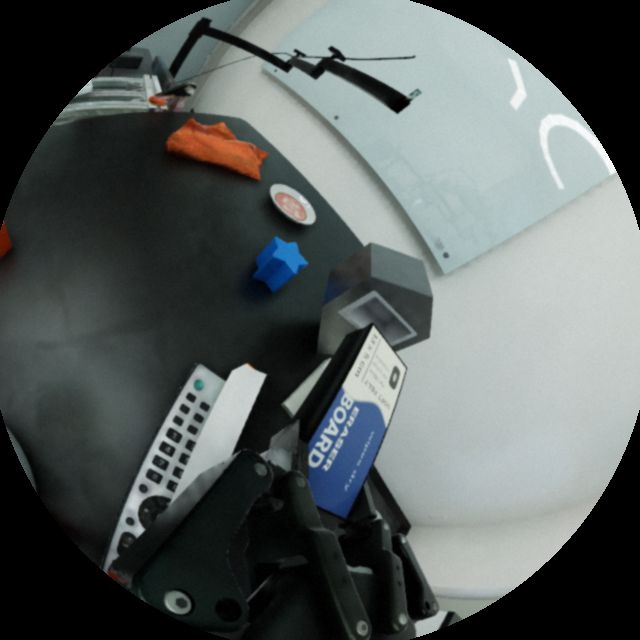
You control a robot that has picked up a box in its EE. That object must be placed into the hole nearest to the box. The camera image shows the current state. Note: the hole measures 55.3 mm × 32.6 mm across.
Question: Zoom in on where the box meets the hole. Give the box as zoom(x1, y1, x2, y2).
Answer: zoom(230, 230, 560, 560)
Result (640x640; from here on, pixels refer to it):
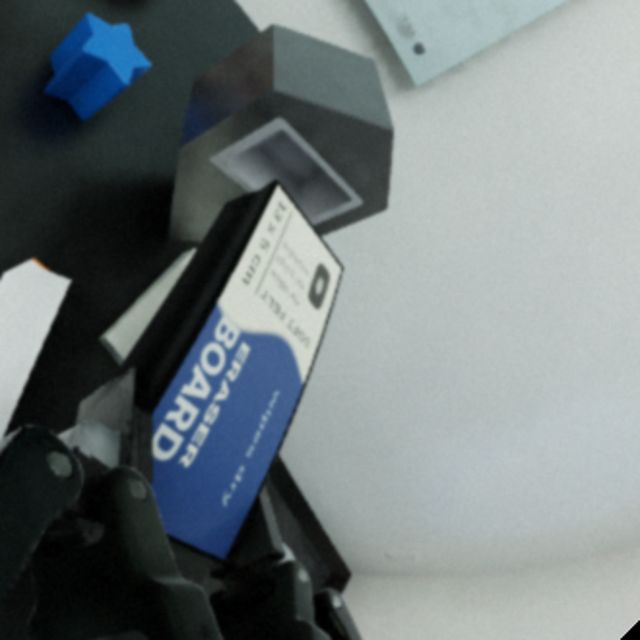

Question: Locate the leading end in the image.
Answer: (286, 234)

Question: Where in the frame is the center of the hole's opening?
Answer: (291, 182)

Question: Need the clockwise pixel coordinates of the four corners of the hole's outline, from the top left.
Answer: (221, 163), (282, 128), (353, 200), (297, 224)

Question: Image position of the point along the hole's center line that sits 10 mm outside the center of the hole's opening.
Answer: (291, 200)

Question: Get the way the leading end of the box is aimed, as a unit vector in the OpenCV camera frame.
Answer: [0.45, -0.57, 0.69]

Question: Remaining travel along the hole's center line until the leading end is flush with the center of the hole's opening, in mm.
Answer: 23.6 mm

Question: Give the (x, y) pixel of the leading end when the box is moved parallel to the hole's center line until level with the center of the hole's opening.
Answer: (287, 191)

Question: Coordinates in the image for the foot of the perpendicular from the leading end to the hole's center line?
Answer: (290, 226)

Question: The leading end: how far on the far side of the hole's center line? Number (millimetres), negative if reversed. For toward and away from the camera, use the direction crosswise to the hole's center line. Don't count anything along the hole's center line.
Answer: 6.2

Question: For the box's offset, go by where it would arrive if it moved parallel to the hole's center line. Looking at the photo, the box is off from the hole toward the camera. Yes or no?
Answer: No

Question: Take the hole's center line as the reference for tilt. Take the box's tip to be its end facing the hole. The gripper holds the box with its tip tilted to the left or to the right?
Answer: The tip is tilted to the right.

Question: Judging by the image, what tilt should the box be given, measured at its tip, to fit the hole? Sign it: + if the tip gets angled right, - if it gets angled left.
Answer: -15°

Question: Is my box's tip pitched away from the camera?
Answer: Yes.

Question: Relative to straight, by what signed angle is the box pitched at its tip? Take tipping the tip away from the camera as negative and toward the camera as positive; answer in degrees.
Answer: -12°

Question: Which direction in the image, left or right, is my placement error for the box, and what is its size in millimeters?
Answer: Left, 1.7 mm

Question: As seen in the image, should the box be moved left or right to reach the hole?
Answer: Right

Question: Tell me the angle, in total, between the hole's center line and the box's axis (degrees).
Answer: 20
